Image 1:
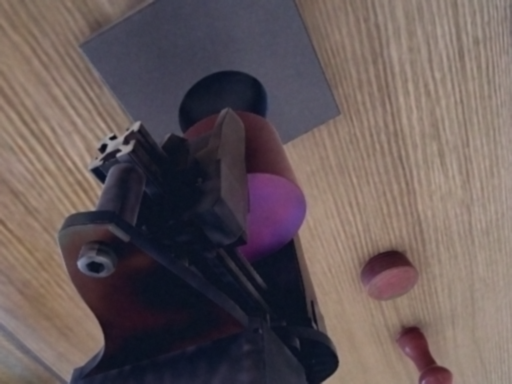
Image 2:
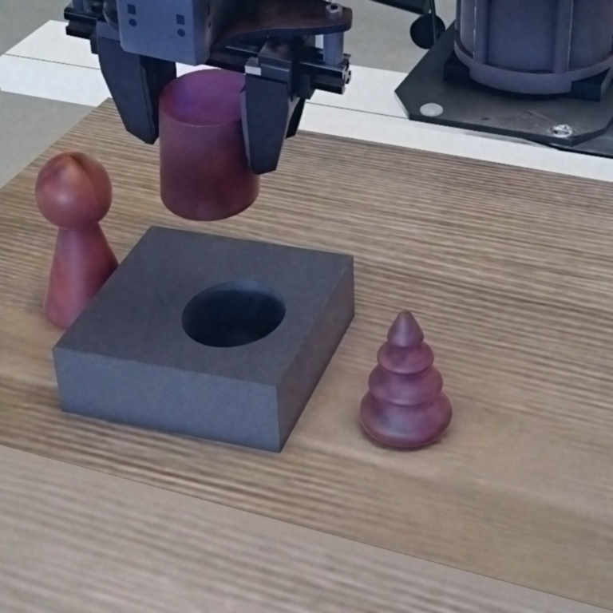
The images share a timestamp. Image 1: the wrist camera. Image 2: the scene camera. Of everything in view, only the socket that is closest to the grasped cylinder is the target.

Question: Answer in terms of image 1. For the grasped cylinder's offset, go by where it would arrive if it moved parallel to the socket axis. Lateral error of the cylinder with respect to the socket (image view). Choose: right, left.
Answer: Left

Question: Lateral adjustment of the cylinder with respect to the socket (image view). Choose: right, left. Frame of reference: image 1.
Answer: Right

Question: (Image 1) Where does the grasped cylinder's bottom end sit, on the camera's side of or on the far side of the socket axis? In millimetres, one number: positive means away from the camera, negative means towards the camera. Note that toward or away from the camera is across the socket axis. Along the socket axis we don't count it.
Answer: -3.7

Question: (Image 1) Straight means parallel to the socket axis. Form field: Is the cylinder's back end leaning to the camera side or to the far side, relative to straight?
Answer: The back end leans 6° to the far side.

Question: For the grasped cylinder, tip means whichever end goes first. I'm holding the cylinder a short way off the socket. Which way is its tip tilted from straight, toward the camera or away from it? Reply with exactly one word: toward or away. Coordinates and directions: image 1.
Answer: toward
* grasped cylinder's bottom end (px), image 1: (226, 155)
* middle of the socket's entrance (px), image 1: (224, 112)
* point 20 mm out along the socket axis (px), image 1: (228, 127)
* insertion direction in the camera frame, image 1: [-0.16, -0.50, 0.85]
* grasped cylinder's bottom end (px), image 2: (210, 190)
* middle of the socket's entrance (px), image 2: (233, 312)
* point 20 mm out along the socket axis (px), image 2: (230, 269)
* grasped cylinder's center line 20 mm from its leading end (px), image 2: (210, 143)
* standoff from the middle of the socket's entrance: 55.0 mm
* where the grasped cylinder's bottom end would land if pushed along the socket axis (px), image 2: (220, 314)
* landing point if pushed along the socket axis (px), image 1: (215, 107)

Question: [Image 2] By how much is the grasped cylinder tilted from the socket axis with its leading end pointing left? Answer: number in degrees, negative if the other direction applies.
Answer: 5

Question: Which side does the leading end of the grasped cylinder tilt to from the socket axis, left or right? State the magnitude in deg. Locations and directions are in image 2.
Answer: 5° left
